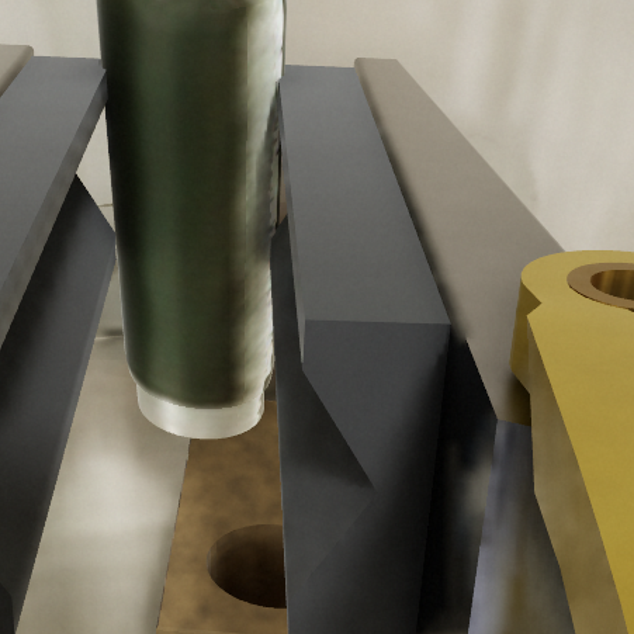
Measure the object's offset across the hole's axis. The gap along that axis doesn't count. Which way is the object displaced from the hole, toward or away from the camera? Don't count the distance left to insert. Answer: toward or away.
away
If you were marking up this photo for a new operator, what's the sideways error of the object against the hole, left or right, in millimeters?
Left, 9 mm
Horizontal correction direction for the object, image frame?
right
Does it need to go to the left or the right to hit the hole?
right
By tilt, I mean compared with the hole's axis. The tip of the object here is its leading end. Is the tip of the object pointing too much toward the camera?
Yes
